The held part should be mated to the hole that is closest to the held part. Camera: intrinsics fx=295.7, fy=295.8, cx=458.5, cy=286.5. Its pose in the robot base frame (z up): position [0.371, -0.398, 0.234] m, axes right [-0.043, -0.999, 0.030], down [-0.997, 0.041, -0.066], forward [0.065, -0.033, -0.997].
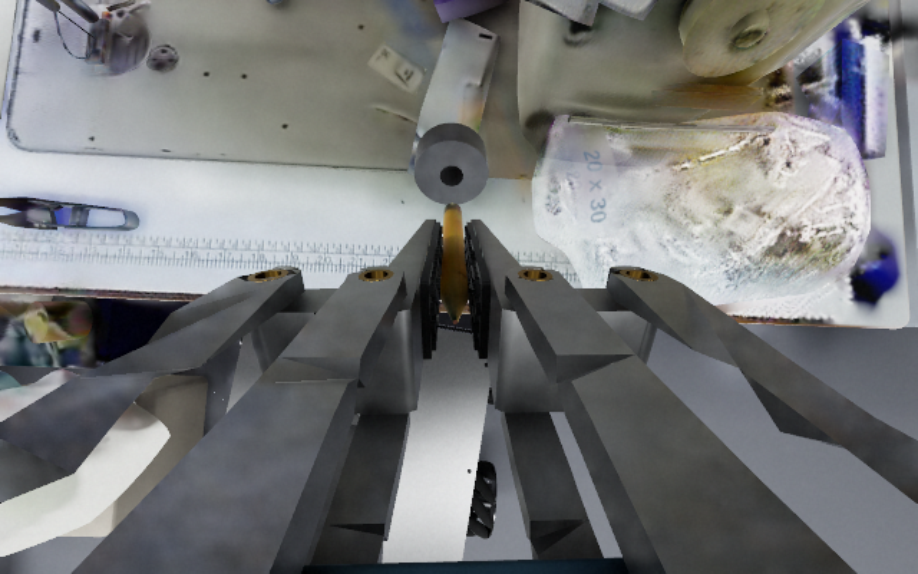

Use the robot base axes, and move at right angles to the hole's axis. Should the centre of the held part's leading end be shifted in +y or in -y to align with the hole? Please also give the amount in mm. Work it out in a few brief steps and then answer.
Move right ≈ -0.4 mm, along [-0.03, -1.00, 0.01]
Move away from the camera ≈ -9.1 mm, along [-0.50, 0.00, -0.86]
y: -0.4 × -1.0 + -9.1 × 0.0 = 0.4 mm
=> 0.4 mm +y
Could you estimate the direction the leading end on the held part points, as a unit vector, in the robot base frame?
[0.56, -0.02, -0.83]
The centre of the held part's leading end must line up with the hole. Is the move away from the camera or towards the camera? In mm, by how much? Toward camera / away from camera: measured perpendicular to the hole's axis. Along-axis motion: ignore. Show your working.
Leading end at [452, 211], hole at [451, 176]
Gap along the axis ≈ 23.8 mm
Pushed straight in, it lands at [452, 187]
Its miss has a component of 11.4 px away from the camera
Scale that way ≈ 1.26 px/mm
Offset = 11.4 / 1.26 = 9.0 mm
=> 9.0 mm towards
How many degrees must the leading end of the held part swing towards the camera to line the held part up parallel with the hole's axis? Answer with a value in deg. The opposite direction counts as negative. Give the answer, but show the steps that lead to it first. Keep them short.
If it were straight, the held part would be seen about 42° from end-on
It's seen about 16° from end-on
Its back end leans 42 - 16 = 26° towards the camera, so its leading end points away from the camera
=> 26
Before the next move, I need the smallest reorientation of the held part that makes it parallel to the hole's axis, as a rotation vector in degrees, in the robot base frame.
[-1, -26, 0]
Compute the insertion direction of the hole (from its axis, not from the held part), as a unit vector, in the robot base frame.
[0.86, -0.03, -0.50]
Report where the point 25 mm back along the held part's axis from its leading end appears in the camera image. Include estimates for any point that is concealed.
[452, 223]
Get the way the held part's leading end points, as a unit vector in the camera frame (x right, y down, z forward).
[-0.03, -0.50, 0.87]
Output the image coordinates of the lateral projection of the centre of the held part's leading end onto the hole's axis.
[451, 200]
